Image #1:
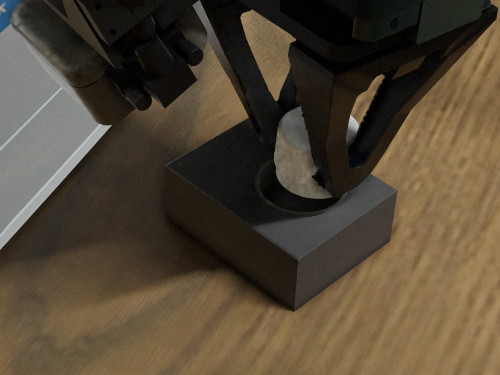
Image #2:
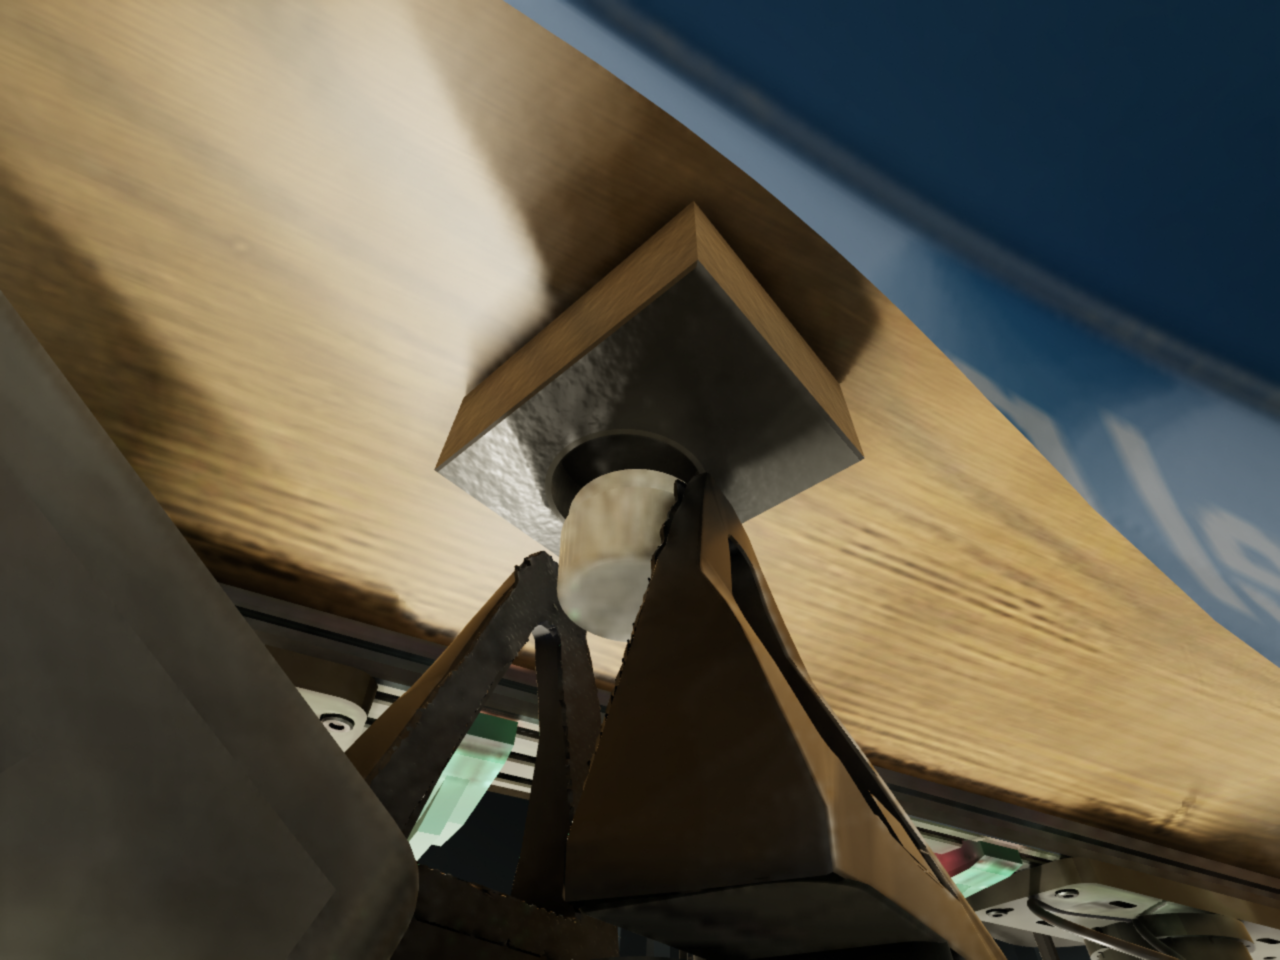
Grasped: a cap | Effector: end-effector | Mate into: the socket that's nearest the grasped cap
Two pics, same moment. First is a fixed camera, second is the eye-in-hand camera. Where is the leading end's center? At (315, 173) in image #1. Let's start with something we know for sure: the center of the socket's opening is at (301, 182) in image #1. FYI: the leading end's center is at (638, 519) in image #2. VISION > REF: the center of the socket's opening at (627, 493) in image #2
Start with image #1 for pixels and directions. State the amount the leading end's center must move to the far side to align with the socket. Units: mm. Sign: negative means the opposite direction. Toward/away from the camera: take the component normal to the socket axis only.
-3

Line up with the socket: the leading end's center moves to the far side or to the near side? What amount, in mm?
3 mm to the near side

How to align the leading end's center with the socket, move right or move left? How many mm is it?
5 mm left
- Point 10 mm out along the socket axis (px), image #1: (303, 161)
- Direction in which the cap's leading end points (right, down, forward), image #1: [-0.03, 0.76, 0.64]
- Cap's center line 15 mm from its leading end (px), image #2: (636, 575)
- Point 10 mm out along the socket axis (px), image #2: (624, 529)
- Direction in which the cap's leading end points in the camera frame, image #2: [0.03, -0.68, 0.73]
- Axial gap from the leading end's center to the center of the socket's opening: 2 mm
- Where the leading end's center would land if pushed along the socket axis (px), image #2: (638, 511)
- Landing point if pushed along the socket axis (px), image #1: (315, 178)

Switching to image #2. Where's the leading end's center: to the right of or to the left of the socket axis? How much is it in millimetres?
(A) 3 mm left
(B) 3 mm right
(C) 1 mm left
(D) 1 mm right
B

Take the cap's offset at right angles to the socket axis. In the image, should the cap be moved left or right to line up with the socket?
Left
